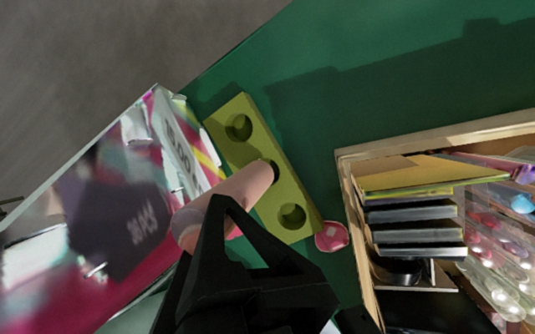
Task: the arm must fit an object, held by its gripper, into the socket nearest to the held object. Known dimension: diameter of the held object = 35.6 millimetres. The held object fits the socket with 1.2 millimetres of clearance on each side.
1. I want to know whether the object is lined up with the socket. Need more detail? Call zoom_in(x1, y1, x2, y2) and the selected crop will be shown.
zoom_in(200, 130, 300, 230)
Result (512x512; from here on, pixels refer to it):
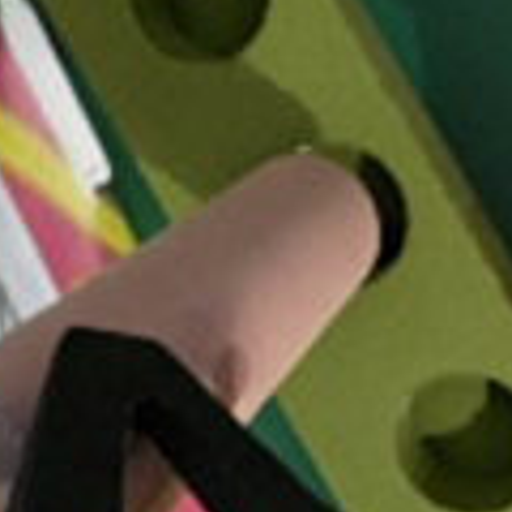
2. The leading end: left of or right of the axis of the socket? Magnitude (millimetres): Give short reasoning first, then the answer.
Leading end at [307, 227], socket at [333, 217]
Gap along the axis ≈ 17.9 mm
Pushed straight in, it lands at [328, 211]
Its miss has a component of 5.1 px left
Scale that way ≈ 3.85 px/mm
Offset = 5.1 / 3.85 = 1.3 mm
Final answer: left, 1.3 mm
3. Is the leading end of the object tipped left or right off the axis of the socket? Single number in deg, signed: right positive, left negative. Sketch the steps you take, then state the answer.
Leading end at [307, 227]
50 mm back along its center line: [222, 303]
If it were straight, that would be at [229, 285]
The difference has a component of 7.8 px left
At about 4.94 px/mm, that's 7.8 / 4.94 = 1.6 mm
Its back end leans asin(1.6 / 50) = 2° that way, so its leading end points right
Final answer: 2
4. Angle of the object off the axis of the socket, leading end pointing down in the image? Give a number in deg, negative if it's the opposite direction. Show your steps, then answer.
Leading end at [307, 227]
50 mm back along its center line: [222, 303]
If it were straight, that would be at [229, 285]
The difference has a component of 19.4 px down in the image
At about 5.1 px/mm, that's 19.4 / 5.1 = 3.8 mm
Its back end leans asin(3.8 / 50) = 4° that way, so its leading end points up in the image
Final answer: -4
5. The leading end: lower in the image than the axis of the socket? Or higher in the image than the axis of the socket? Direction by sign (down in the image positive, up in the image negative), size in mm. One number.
-1.5
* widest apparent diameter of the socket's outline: 153 px
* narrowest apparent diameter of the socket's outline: 142 px
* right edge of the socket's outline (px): [408, 222]
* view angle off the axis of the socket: 20°
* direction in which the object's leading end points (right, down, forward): [0.29, -0.26, 0.92]
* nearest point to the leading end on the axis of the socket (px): [312, 234]
